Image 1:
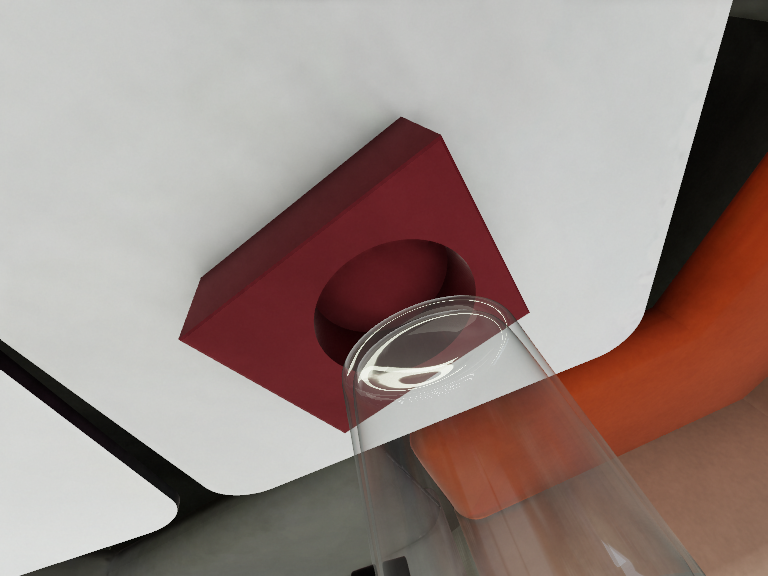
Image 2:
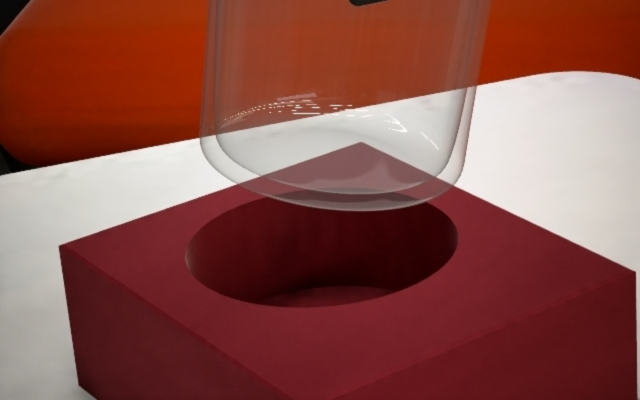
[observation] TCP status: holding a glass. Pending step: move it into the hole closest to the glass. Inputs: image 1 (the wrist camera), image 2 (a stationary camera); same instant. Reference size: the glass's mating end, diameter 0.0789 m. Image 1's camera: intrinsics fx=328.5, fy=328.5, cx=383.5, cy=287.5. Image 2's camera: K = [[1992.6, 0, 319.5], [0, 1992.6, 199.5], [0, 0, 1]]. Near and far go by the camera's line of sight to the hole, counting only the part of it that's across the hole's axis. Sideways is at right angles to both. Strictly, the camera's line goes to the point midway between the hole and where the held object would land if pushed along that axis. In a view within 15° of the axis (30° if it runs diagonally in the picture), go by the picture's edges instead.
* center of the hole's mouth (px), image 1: (398, 315)
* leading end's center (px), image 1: (427, 353)
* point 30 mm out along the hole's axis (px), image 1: (419, 360)
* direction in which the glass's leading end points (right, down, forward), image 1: [-0.26, -0.69, 0.68]
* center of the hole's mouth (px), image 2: (321, 243)
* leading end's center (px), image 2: (330, 162)
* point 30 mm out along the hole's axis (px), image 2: (313, 150)
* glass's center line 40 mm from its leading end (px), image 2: (345, 33)
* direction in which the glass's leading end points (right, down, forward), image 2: [-0.11, 0.91, 0.40]
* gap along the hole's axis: 2.32 cm
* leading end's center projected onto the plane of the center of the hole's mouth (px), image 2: (335, 233)
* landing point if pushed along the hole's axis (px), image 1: (410, 320)
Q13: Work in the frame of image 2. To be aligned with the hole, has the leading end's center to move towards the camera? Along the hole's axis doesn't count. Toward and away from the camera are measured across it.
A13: yes
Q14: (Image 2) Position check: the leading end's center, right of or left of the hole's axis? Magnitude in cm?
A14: right, 0.45 cm
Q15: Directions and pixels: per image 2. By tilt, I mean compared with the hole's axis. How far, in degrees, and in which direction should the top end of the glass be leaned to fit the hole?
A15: 10° to the left
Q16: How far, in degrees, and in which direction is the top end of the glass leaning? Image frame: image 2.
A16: 10° to the right
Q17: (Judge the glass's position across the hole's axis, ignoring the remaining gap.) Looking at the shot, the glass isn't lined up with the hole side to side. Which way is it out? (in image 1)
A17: Right
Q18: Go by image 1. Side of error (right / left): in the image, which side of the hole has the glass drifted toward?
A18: Right
